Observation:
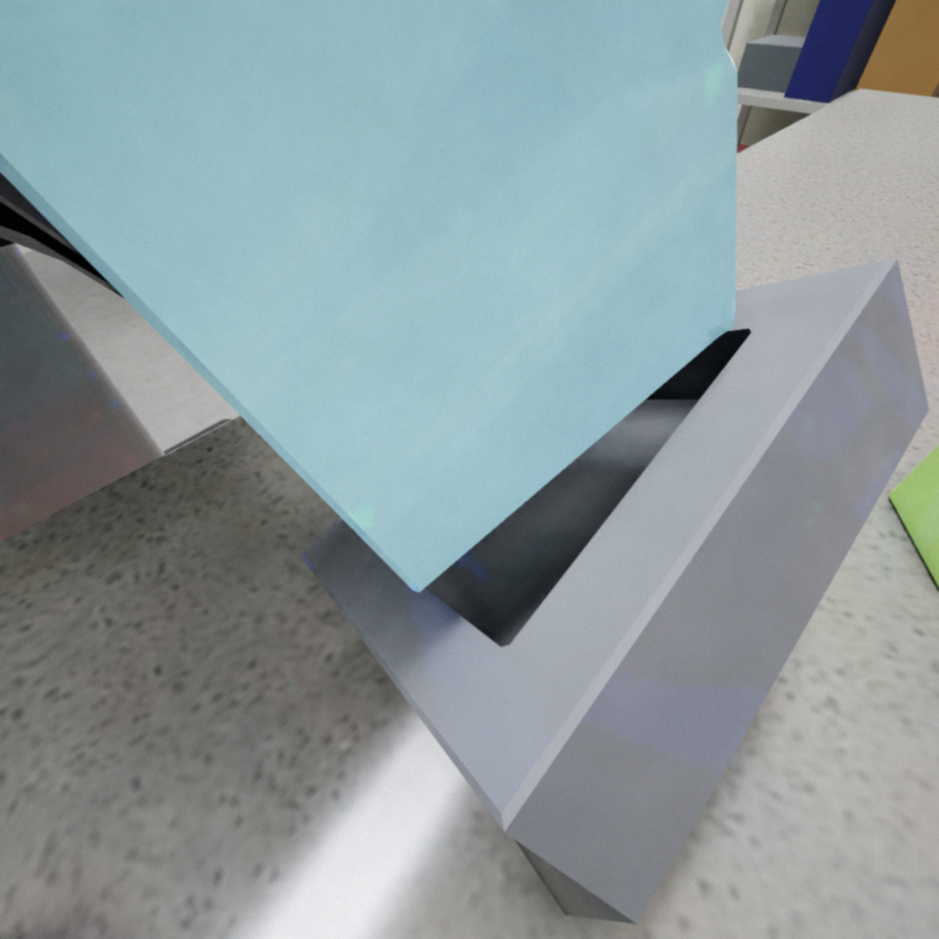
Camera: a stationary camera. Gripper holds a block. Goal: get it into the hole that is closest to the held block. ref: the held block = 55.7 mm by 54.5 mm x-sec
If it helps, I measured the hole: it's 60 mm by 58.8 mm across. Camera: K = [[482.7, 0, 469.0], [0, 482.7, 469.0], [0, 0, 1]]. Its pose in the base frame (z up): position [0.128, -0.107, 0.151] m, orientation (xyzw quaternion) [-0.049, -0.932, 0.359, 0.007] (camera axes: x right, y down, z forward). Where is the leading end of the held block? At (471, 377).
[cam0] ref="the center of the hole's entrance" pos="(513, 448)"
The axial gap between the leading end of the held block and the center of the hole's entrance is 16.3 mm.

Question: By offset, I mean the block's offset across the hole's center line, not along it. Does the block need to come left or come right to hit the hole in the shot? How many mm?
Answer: Left, 1 mm

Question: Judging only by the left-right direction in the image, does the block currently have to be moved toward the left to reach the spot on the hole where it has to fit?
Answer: Yes

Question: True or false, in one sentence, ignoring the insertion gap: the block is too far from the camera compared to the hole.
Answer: False, it is not too far from the camera.

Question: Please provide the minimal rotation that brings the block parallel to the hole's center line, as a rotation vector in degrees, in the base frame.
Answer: [13, 13, -4]

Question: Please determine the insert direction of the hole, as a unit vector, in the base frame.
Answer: [-0.53, 0.28, -0.80]

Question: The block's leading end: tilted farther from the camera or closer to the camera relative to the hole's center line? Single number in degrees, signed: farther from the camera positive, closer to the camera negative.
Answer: 17

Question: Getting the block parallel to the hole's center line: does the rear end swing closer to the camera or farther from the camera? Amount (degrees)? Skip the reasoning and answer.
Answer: 17° farther

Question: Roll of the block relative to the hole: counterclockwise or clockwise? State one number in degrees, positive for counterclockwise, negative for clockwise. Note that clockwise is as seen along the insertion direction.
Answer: -11

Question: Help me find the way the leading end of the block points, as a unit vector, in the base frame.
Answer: [-0.35, 0.04, -0.94]

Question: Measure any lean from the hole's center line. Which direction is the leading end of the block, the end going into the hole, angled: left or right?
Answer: left
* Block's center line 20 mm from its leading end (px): (418, 266)
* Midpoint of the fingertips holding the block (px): (439, 231)
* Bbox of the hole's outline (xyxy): [350, 327, 755, 650]
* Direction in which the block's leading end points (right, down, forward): [0.37, 0.63, 0.69]
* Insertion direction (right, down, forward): [0.57, 0.70, 0.43]
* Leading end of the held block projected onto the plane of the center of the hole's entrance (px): (523, 448)
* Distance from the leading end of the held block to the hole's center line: 3 mm
